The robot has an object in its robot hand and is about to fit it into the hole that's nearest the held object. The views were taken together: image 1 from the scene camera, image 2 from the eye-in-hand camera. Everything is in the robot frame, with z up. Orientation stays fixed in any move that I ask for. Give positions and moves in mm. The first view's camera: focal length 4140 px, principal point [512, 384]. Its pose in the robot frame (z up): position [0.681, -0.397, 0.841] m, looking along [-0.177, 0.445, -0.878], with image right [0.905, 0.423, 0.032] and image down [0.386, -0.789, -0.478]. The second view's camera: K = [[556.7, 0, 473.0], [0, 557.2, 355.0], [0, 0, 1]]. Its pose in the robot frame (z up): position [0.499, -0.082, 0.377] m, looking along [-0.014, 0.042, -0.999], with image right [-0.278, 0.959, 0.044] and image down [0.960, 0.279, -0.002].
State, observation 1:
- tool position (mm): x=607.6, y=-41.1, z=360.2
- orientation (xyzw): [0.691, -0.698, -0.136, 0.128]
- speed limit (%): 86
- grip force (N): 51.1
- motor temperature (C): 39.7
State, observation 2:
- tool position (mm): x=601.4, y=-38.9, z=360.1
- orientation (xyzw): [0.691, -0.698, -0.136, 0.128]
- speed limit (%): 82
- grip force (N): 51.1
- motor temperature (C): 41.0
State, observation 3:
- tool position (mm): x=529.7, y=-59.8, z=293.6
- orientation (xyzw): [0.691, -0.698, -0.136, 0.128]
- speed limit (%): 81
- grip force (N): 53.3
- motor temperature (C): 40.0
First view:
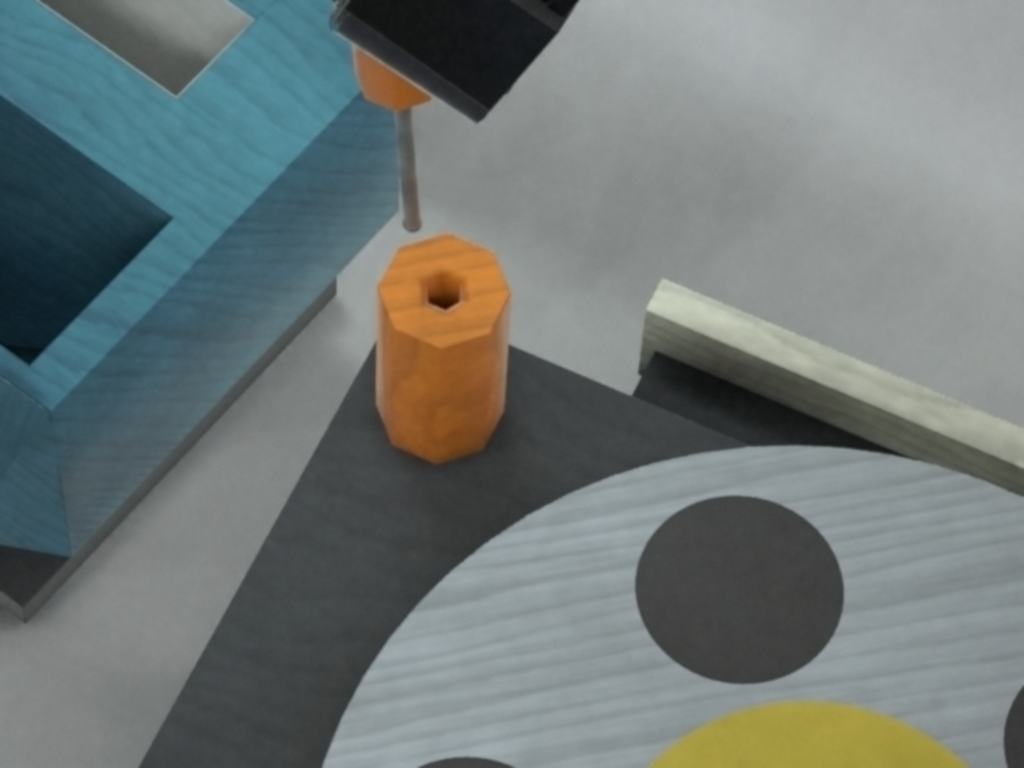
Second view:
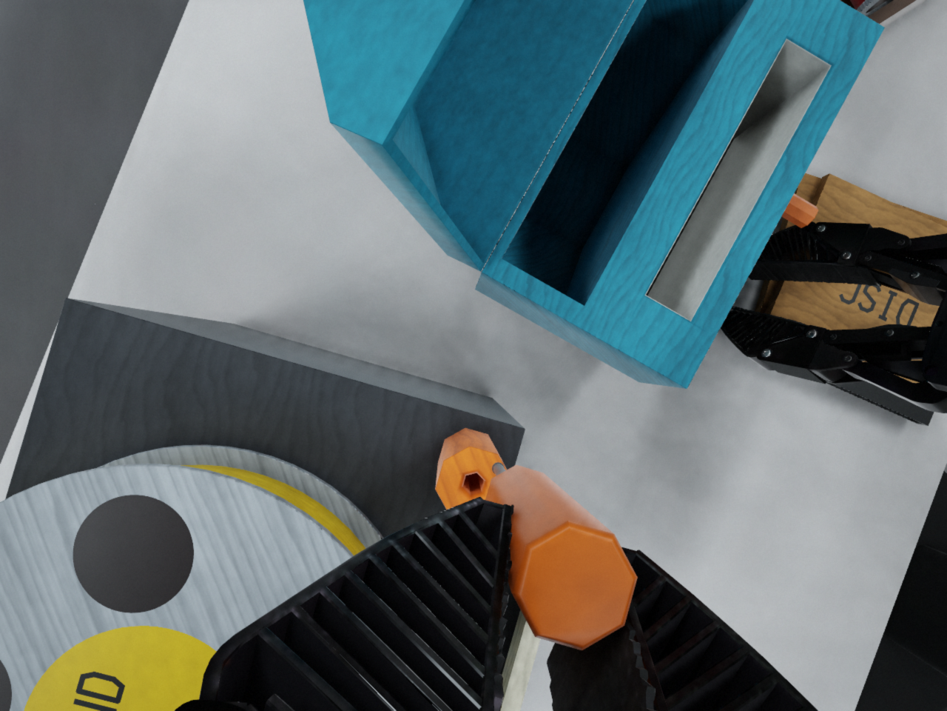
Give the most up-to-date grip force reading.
53.3 N
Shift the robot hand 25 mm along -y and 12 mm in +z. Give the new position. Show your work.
Now at x=529.7, y=-59.8, z=293.6
Move by x=0.0, y=-25.0, z=12.0
x: 529.7 + 0.0 = 529.7
y: -59.8 - 25.0 = -84.8
z: 293.6 + 12.0 = 305.6
=> x=529.7, y=-84.8, z=305.6
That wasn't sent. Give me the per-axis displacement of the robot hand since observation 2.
x=-71.7, y=-20.9, z=-66.5
